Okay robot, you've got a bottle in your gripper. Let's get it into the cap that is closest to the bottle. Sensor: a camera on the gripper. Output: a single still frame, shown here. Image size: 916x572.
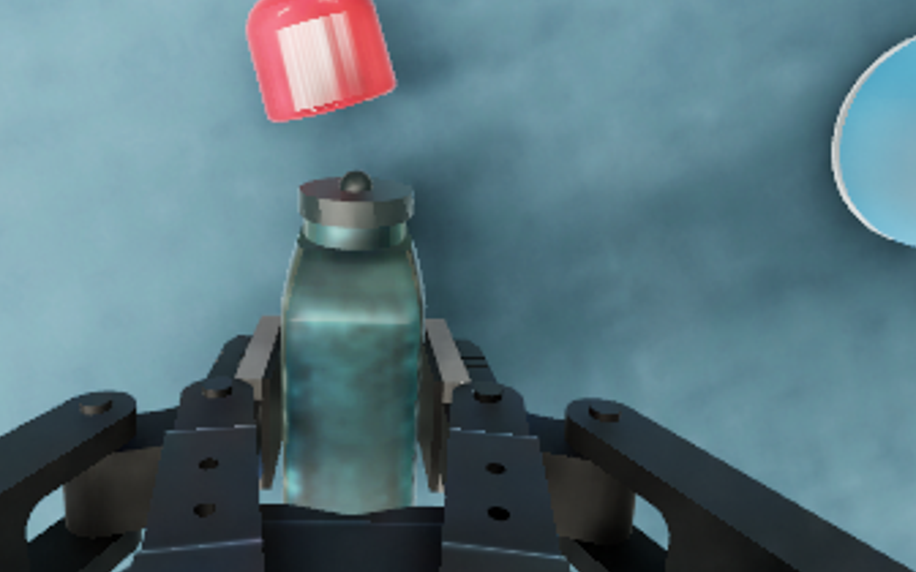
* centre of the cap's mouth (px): [333, 105]
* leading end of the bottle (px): [356, 169]
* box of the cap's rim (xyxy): [279, 89, 388, 120]
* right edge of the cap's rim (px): [389, 90]
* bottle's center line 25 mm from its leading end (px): [354, 284]
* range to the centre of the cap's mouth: 14.7 cm
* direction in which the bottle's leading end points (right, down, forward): [0.02, -0.96, -0.27]
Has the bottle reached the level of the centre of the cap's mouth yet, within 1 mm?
no
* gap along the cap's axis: 13 mm
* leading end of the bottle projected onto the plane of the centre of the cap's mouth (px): [340, 107]
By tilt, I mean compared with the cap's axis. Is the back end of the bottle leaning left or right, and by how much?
Left, 16°
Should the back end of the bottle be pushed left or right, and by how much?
Right, 16°
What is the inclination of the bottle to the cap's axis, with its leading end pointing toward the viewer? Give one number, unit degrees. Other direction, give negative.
2
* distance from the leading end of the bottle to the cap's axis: 11 mm
